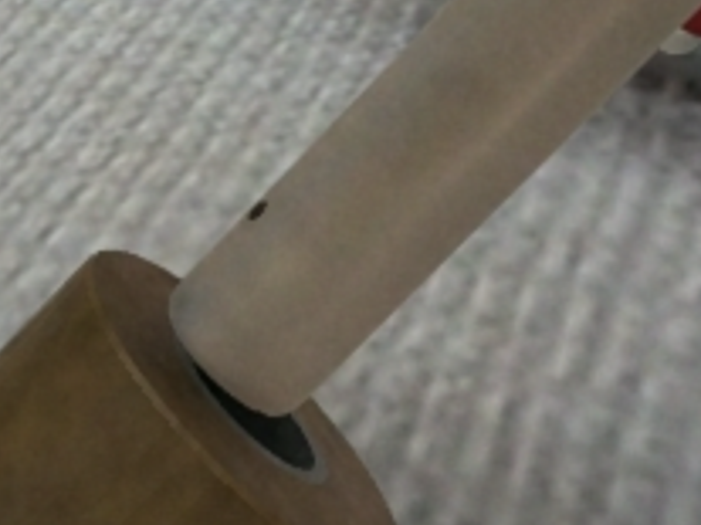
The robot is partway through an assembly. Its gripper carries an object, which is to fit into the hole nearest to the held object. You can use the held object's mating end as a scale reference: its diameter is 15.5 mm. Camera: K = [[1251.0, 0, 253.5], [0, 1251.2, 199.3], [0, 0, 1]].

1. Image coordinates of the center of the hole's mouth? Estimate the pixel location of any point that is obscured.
(251, 401)
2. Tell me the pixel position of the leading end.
(219, 364)
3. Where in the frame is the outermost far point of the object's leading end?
(234, 351)
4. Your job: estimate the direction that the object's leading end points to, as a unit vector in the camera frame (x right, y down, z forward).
[-0.69, 0.71, 0.15]
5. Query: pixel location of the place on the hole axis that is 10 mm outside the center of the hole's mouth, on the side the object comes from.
(324, 329)
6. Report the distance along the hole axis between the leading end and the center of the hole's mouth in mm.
2 mm
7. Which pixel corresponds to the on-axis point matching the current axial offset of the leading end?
(266, 386)
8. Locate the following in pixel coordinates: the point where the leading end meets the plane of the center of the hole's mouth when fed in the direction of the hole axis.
(202, 380)
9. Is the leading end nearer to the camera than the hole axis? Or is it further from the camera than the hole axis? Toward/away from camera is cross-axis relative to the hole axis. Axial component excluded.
nearer
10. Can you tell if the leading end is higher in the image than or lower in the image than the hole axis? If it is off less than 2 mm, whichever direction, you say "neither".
higher
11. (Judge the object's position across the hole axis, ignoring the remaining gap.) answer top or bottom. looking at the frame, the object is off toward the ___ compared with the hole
top
